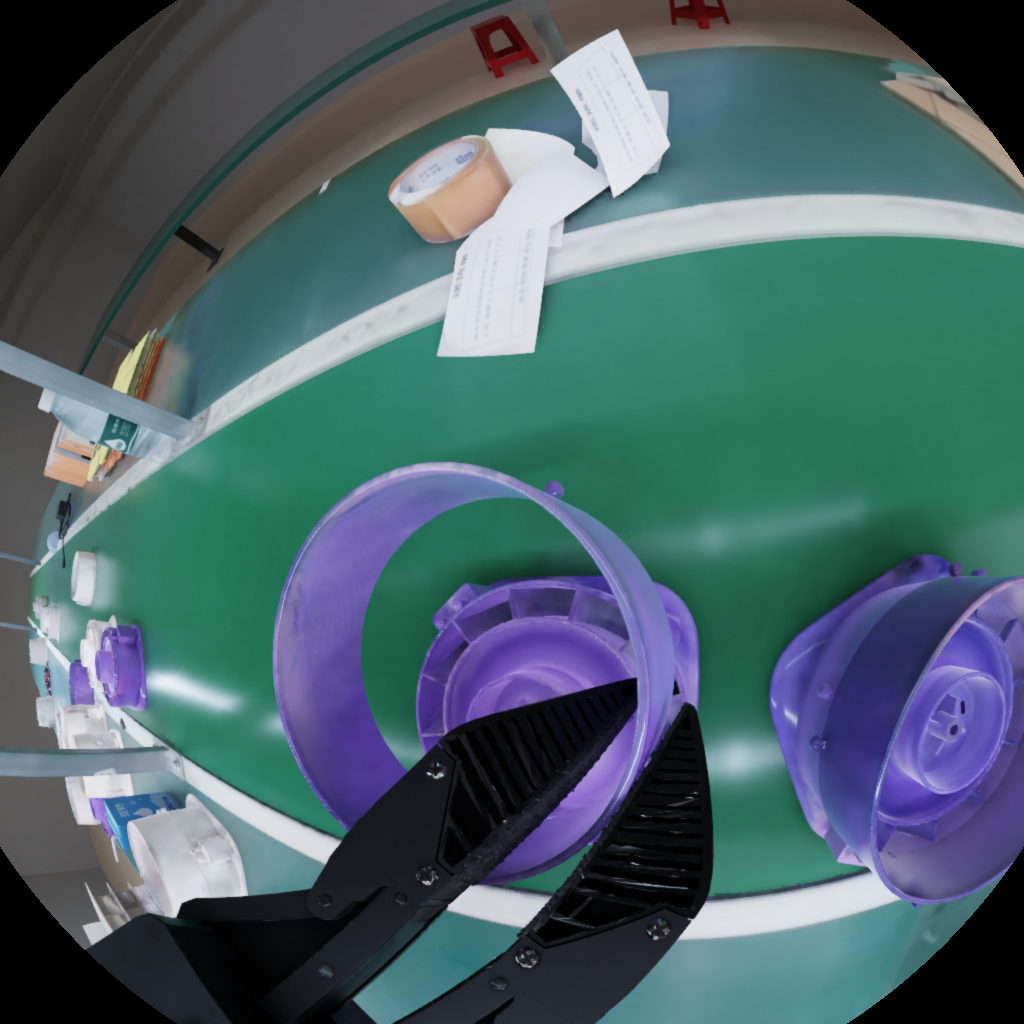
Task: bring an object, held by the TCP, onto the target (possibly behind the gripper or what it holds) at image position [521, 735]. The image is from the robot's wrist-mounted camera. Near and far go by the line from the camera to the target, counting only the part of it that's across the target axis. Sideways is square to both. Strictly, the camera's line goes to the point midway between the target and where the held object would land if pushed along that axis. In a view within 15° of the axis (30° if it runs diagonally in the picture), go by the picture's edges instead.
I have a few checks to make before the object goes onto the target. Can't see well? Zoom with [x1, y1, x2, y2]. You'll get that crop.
[330, 360, 880, 910]
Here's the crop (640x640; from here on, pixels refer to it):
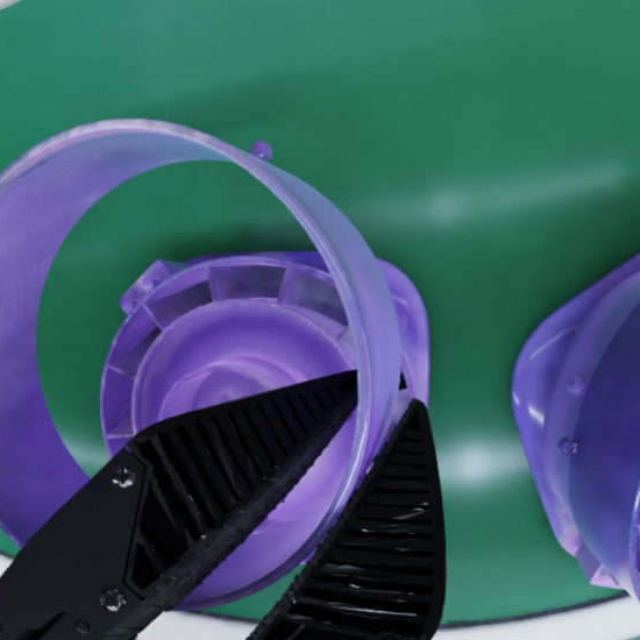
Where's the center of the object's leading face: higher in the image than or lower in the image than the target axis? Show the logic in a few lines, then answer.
Leading end at (186, 356), target at (222, 436)
Gap along the axis ≈ 16.3 mm
Pushed straight on, it lands at (207, 350)
Its miss has a component of 84.3 px up in the image
Scale that way ≈ 2.93 px/mm
Offset = 84.3 / 2.93 = 28.8 mm
So: Higher
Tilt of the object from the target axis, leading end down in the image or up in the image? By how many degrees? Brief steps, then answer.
Leading end at (186, 356)
30 mm back along its center line: (135, 369)
If it were straight, that would be at (134, 368)
The difference has a component of 1.7 px down in the image
At about 3.91 px/mm, that's 1.7 / 3.91 = 0.4 mm
Its tail end leans asin(0.4 / 30) = 1° that way, so its leading end points up in the image
So: Up, 1°
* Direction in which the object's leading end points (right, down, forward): [0.38, 0.21, 0.90]
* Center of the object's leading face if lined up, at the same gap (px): (202, 450)
